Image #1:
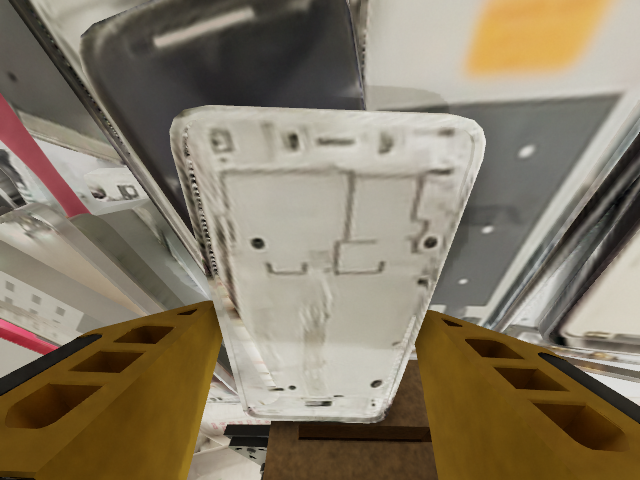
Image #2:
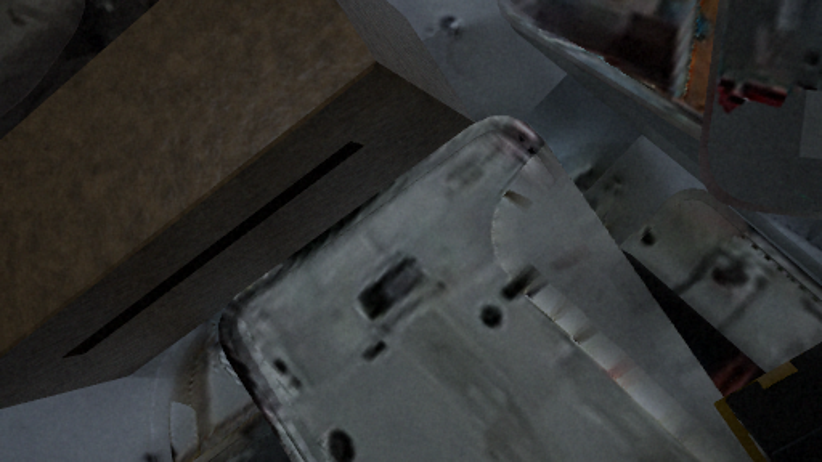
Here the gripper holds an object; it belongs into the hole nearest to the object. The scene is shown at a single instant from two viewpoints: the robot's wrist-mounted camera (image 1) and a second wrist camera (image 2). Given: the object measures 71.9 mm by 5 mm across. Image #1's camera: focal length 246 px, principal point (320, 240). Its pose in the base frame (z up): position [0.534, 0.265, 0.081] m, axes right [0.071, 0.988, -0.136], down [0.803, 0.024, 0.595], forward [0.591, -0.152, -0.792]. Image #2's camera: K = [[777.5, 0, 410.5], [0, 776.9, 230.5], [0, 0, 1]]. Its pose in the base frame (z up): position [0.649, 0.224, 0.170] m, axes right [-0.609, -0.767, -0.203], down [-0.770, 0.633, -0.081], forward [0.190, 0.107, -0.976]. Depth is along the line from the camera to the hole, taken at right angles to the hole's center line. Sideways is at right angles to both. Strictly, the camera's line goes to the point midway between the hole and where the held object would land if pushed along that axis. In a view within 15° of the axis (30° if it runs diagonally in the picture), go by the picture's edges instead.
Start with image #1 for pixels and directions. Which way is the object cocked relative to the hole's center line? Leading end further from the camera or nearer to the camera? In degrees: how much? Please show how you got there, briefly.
If it were straight, the object would be seen about 17° from end-on
It's seen about 23° from end-on
Its tail end leans 23 - 17 = 6° further from the camera, so its leading end points nearer to the camera
So: Nearer, 6°
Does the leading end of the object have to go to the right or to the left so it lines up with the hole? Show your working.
Leading end at (315, 416), hole at (366, 433)
Gap along the axis ≈ 8.7 mm
Pushed straight in, it lands at (315, 422)
Its miss has a component of 53.3 px to the left
Scale that way ≈ 1.95 px/mm
Offset = 53.3 / 1.95 = 27.3 mm
So: Right
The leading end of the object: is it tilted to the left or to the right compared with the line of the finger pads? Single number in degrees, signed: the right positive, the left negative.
0
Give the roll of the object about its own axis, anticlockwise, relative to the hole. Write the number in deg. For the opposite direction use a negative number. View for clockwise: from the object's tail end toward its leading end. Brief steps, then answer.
Across its leading end, its midline runs from (254, 414) to (376, 418)
Matched to the hole, that would run from (254, 415) to (376, 417)
So it's rolled about 0°
So: 0
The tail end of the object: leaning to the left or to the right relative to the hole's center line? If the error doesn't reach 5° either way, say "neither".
neither
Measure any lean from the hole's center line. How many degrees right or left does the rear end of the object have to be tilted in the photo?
2° right.
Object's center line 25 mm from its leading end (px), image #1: (316, 391)
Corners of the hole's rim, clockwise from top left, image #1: (297, 424), (432, 426), (437, 442), (296, 439)
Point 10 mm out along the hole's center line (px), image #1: (369, 426)
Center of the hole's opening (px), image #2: (206, 256)
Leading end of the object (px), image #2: (351, 214)
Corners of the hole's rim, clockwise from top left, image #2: (60, 358), (350, 140), (364, 145), (84, 353)
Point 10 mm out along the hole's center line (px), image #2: (231, 301)
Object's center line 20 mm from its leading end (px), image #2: (412, 305)
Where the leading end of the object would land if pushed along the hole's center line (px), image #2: (327, 175)
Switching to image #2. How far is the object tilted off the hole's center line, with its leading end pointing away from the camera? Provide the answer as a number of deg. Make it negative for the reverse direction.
-5
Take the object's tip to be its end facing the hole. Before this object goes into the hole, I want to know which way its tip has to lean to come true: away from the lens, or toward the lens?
Away from the lens
